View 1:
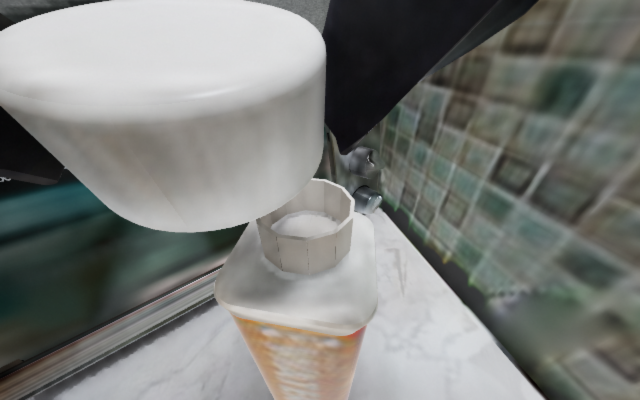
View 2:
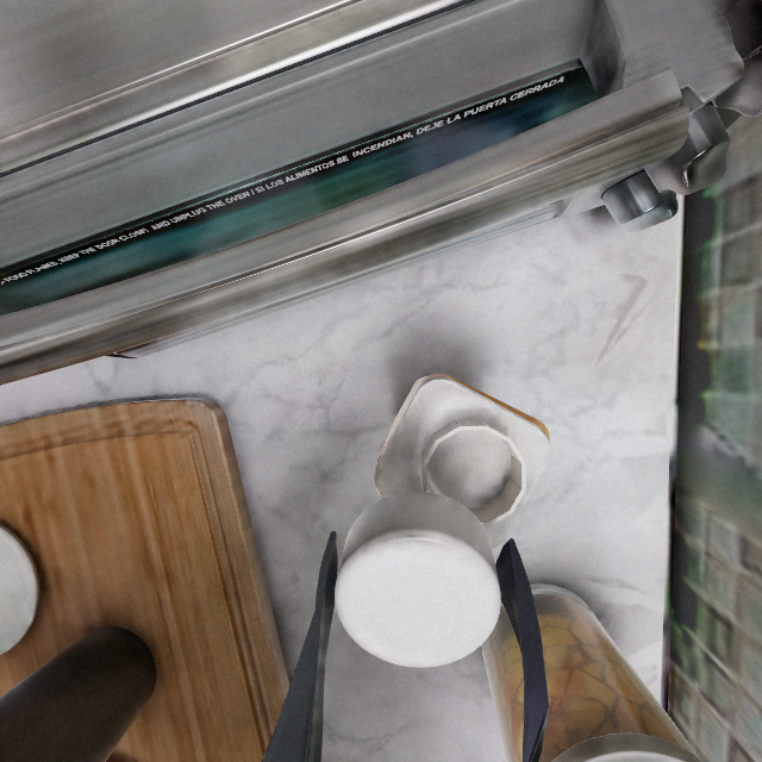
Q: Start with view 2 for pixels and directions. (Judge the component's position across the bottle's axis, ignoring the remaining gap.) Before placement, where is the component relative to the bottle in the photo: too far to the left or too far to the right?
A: It's too far to the left.
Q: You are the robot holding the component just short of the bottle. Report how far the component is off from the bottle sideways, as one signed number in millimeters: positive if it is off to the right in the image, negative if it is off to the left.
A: -23 mm
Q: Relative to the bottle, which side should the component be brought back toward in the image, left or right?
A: Right
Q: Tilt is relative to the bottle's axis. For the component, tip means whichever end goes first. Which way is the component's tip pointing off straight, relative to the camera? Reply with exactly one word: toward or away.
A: toward
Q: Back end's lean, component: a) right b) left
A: b
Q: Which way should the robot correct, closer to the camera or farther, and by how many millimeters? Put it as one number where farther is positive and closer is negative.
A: -9 mm
